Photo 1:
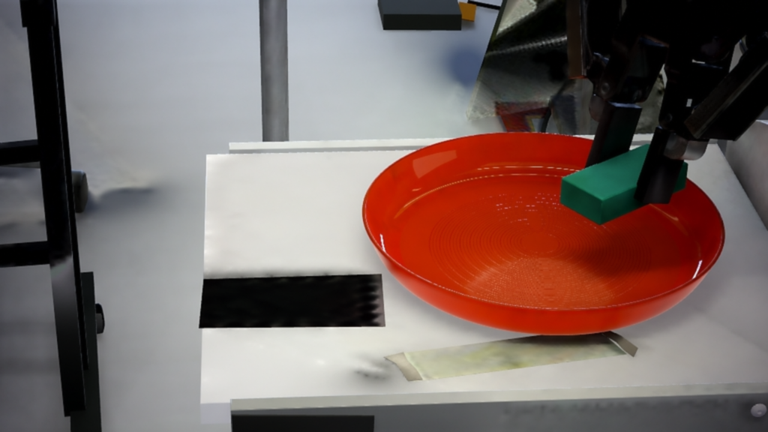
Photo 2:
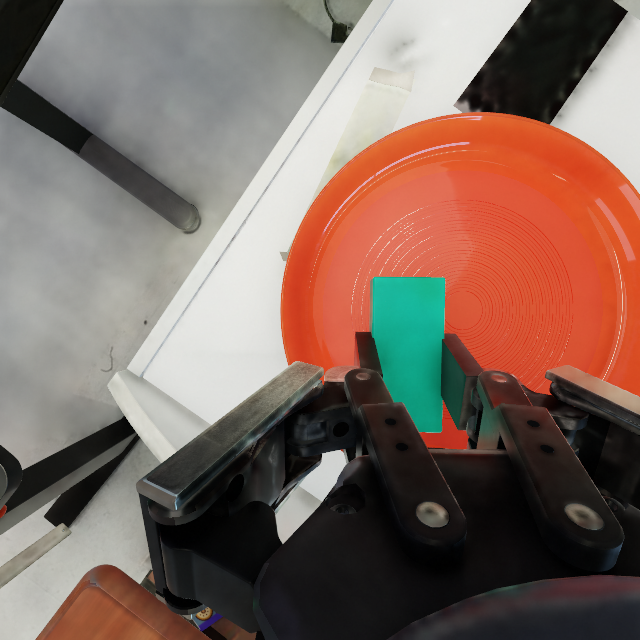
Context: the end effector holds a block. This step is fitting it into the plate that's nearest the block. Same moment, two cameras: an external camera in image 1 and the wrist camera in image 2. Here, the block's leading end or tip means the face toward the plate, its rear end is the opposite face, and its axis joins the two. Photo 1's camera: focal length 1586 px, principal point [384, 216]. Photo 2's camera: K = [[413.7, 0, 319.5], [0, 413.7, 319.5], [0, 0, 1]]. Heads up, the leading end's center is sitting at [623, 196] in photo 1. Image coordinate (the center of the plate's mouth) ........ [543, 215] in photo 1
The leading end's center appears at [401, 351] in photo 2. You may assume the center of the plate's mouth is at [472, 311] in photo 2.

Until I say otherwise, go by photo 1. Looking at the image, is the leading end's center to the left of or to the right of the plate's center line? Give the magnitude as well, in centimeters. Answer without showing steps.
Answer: 3.87 cm right

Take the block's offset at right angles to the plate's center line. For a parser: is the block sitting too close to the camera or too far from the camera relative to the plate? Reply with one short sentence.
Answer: It is too close to the camera.

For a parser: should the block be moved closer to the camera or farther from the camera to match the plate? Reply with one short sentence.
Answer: It should be moved farther from the camera.
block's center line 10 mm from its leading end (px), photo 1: [624, 178]
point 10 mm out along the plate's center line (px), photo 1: [544, 198]
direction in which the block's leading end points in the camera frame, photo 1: [-0.01, 0.87, 0.50]
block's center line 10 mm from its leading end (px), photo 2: [406, 353]
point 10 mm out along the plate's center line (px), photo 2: [480, 311]
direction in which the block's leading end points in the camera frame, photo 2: [0.03, -0.02, 1.00]
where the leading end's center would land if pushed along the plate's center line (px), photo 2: [393, 346]
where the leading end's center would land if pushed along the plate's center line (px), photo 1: [619, 234]

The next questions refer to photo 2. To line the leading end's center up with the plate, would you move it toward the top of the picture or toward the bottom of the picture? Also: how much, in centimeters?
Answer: 1.68 cm up

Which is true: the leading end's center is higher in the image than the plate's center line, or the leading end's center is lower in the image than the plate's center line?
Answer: lower

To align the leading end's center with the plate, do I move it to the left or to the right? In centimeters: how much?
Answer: 3.70 cm right

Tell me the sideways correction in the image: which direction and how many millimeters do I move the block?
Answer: Right, 37.0 mm
